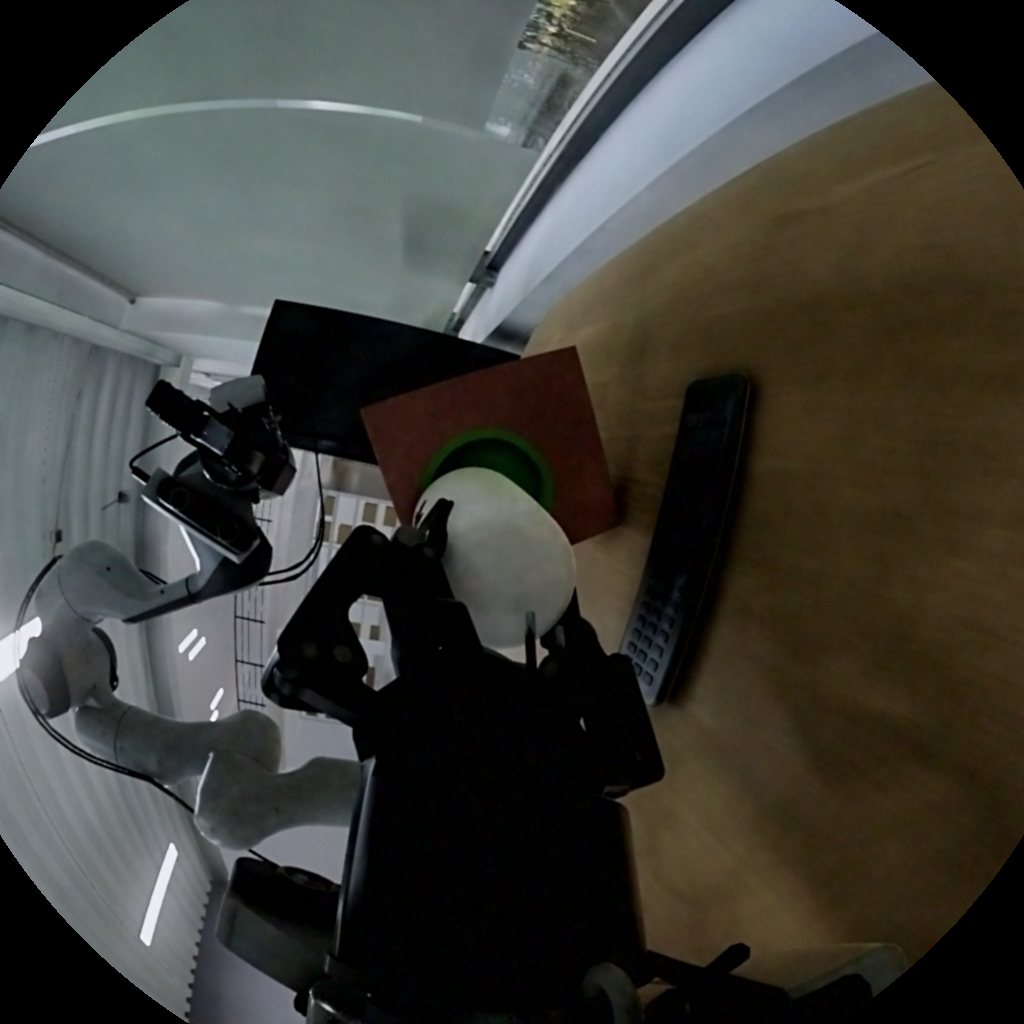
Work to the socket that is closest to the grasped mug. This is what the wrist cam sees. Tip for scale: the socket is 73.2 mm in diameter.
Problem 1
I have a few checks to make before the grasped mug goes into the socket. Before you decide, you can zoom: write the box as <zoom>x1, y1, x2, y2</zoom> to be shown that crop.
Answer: <zoom>290, 320, 600, 630</zoom>
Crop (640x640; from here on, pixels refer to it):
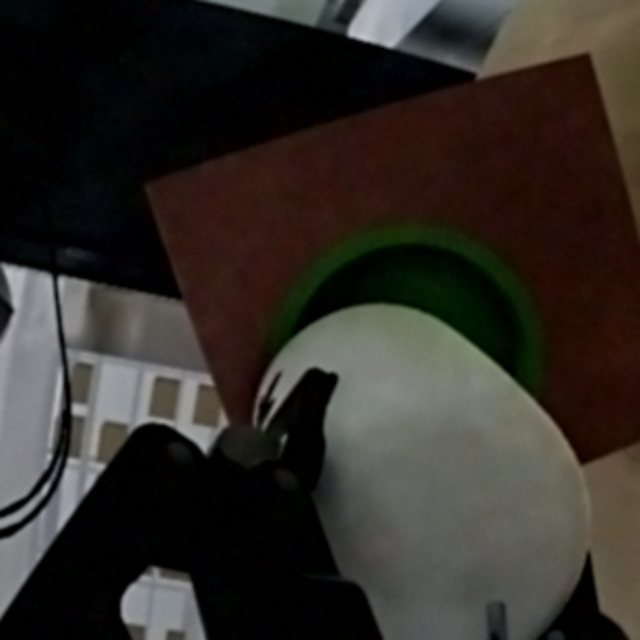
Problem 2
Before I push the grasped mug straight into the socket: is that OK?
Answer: Not yet. Tilt the grasped mug's tail end 2° to the right and 2° toward the top of the picture, pivoting on its leading end. Shift the grasped mug 12 mm to the right and 15 mm toward the top of the picture. Then push it straight in.
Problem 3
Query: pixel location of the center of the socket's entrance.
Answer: (411, 367)
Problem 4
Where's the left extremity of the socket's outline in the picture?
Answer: (287, 374)
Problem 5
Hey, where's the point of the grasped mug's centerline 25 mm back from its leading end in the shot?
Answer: (389, 450)
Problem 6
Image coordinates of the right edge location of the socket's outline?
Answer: (527, 362)
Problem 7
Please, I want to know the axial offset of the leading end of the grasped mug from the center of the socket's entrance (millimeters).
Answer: 4
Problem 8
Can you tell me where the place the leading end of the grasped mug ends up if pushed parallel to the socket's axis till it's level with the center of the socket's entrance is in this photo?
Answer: (373, 420)
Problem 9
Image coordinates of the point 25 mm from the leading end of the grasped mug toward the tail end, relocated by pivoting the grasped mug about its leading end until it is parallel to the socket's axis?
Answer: (392, 446)
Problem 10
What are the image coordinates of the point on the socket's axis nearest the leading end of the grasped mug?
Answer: (414, 370)
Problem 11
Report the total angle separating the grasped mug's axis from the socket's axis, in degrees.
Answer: 3
